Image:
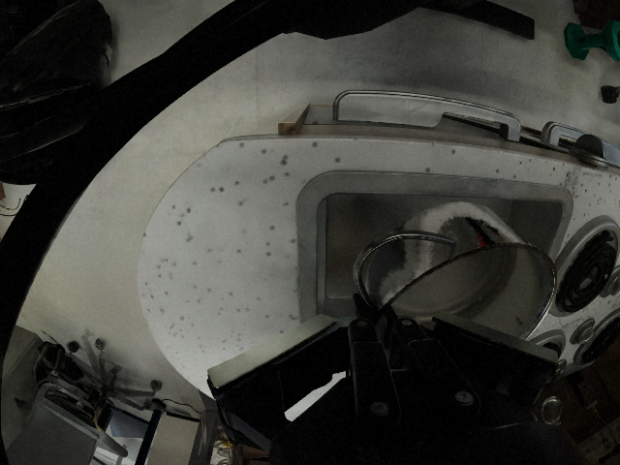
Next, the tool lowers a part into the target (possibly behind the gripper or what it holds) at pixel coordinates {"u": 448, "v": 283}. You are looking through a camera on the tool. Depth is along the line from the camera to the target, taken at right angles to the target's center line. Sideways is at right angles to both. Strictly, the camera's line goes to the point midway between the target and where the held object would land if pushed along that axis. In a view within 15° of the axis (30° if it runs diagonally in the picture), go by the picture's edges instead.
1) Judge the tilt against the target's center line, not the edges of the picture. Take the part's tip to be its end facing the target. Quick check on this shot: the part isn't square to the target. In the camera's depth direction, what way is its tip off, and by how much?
Toward the camera, 3°
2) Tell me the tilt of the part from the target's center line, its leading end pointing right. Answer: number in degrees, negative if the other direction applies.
4
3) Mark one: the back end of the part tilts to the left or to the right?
left
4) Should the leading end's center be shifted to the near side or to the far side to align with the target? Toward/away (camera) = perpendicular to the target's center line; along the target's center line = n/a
far side
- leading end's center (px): [440, 267]
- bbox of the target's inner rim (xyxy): [316, 193, 565, 349]
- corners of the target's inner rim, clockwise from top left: [316, 193], [565, 203], [511, 330], [316, 349]
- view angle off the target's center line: 46°
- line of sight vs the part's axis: 45°
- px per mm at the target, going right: 1.2
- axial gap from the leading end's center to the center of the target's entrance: 13 mm
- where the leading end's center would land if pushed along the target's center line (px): [434, 257]
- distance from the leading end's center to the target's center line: 33 mm
